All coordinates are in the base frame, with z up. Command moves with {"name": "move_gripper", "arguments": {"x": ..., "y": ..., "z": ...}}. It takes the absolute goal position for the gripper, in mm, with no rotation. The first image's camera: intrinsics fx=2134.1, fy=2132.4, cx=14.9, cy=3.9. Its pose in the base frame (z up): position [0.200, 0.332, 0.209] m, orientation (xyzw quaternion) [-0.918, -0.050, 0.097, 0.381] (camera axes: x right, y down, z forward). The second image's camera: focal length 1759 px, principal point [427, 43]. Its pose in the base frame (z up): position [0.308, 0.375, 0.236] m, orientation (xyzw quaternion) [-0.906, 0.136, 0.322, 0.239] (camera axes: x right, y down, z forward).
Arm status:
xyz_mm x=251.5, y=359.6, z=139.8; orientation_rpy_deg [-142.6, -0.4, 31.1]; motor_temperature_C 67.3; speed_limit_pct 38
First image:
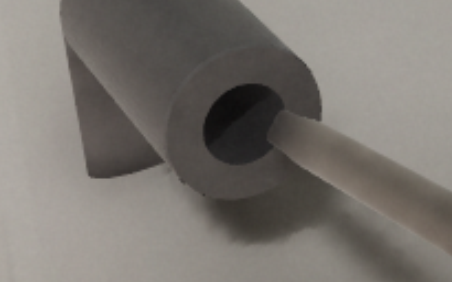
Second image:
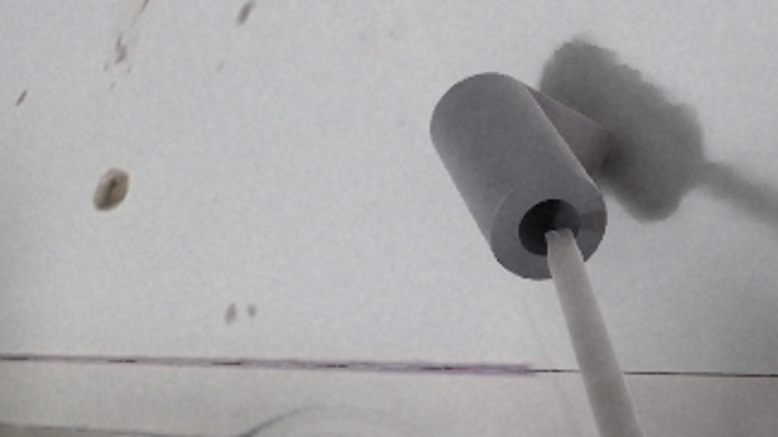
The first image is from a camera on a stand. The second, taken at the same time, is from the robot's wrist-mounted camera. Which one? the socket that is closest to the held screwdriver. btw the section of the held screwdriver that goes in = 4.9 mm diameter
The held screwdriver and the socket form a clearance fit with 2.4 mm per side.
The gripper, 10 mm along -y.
{"name": "move_gripper", "arguments": {"x": 251.5, "y": 349.6, "z": 139.8}}

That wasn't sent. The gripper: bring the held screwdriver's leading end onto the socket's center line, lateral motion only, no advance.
{"name": "move_gripper", "arguments": {"x": 250.6, "y": 358.2, "z": 137.6}}

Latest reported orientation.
[-142.6, -0.4, 31.1]
